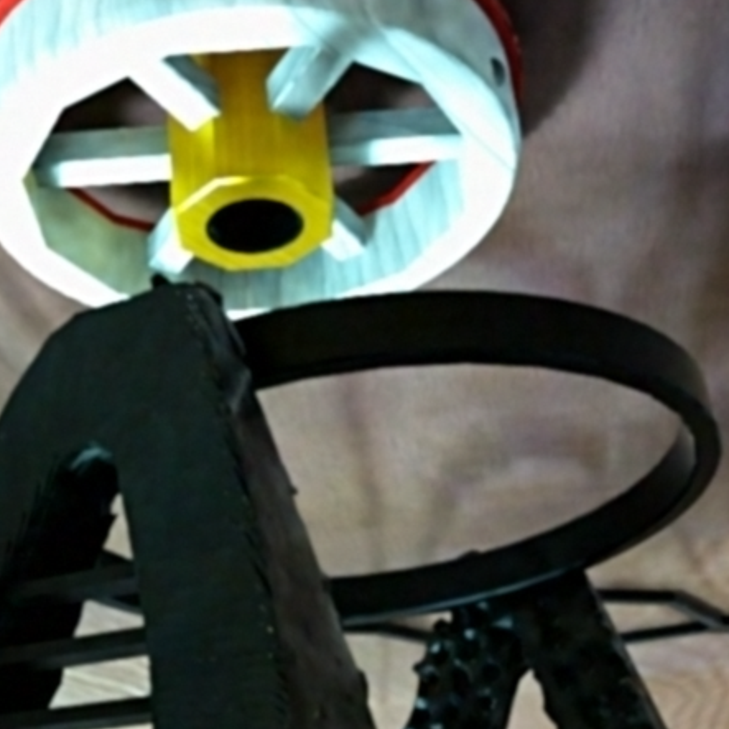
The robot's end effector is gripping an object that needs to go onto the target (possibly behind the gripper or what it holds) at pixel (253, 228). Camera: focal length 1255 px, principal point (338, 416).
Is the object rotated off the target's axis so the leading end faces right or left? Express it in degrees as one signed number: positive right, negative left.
-1

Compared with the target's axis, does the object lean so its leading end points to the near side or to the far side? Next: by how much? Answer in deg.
1° to the far side

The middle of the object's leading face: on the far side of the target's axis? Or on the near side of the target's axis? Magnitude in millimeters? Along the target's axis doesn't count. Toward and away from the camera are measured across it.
3.5 mm to the near side

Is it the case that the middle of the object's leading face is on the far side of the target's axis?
no

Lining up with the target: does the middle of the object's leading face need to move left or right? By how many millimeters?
10.2 mm left
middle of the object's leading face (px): (367, 470)
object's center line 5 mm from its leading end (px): (372, 513)
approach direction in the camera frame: [-0.09, -0.90, 0.43]
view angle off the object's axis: 67°
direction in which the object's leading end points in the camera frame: [-0.11, -0.89, 0.44]
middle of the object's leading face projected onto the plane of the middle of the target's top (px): (337, 203)
